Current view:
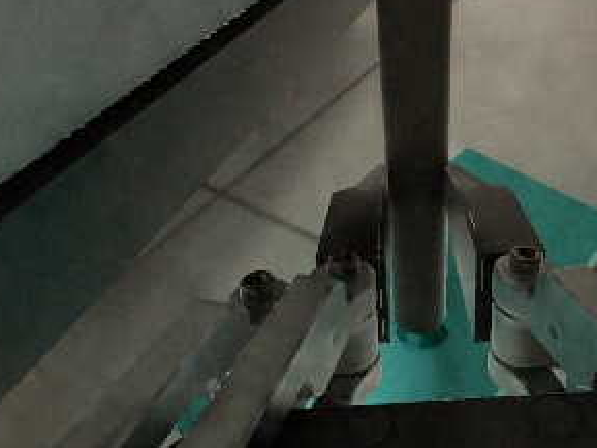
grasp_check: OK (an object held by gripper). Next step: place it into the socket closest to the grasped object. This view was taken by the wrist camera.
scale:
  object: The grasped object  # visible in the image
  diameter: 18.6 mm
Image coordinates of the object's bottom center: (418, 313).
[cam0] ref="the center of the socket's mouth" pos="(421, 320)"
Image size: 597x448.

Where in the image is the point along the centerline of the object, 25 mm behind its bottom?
(418, 258)
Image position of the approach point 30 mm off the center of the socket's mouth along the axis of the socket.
(420, 273)
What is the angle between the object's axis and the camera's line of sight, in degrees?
43 degrees
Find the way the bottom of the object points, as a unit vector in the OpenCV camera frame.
[0.03, 0.89, 0.46]
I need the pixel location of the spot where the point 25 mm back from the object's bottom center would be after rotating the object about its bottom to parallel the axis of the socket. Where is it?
(417, 271)
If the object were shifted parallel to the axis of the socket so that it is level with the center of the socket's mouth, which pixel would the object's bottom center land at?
(419, 331)
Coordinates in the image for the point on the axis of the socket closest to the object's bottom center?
(421, 302)
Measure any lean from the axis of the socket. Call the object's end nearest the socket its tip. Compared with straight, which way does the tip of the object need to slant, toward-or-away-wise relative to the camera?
Away from the camera
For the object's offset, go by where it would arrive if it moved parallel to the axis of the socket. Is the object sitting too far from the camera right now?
No
